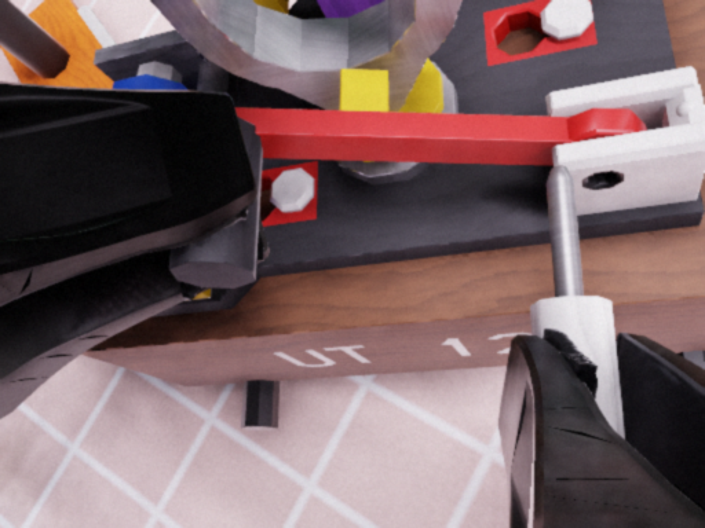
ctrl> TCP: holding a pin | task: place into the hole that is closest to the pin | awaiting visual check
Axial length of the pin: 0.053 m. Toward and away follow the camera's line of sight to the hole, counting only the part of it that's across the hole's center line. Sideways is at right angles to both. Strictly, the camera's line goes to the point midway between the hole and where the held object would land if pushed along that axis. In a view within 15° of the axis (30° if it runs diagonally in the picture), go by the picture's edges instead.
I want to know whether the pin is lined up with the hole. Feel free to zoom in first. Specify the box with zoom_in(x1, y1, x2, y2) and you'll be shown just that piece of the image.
zoom_in(450, 80, 690, 320)
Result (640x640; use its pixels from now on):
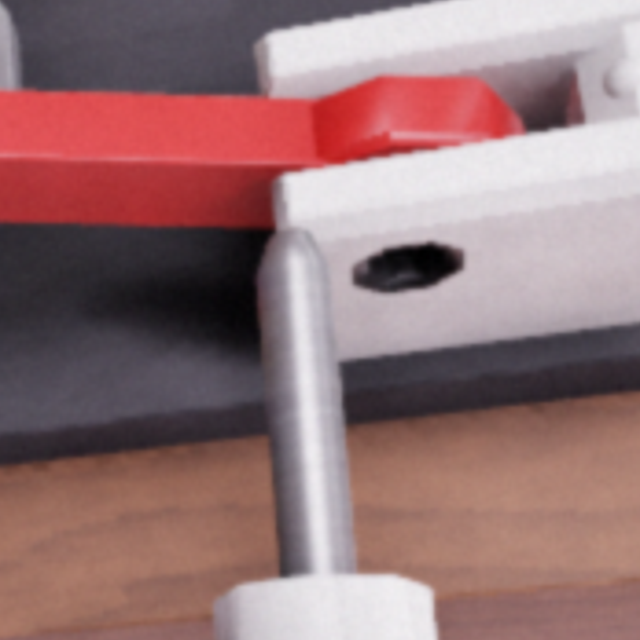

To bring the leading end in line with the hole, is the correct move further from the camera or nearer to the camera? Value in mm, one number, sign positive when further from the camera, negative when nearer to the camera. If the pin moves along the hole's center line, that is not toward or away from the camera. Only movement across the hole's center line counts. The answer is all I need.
11.3

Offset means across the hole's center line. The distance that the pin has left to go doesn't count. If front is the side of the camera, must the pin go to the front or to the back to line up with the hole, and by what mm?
To the back, 11.3 mm.

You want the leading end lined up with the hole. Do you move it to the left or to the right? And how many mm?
right, 7.7 mm

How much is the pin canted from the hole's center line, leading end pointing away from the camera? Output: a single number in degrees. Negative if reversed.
-6

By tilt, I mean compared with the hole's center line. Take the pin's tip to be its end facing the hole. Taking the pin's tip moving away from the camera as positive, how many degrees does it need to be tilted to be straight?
6°

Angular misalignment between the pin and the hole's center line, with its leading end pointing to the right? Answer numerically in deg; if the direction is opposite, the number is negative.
2

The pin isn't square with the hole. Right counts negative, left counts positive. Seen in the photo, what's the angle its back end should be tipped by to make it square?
-2°

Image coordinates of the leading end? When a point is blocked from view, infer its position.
(289, 232)

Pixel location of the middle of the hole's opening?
(407, 267)

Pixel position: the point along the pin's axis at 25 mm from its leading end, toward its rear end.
(318, 576)

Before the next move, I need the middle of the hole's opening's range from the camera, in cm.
14.5 cm

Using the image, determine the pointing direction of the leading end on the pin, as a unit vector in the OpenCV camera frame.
[0.00, -0.97, 0.24]

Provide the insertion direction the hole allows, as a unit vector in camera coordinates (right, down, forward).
[0.00, -0.94, 0.35]

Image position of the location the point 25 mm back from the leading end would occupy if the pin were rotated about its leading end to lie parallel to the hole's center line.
(328, 566)

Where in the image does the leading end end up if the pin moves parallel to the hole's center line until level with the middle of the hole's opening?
(287, 216)
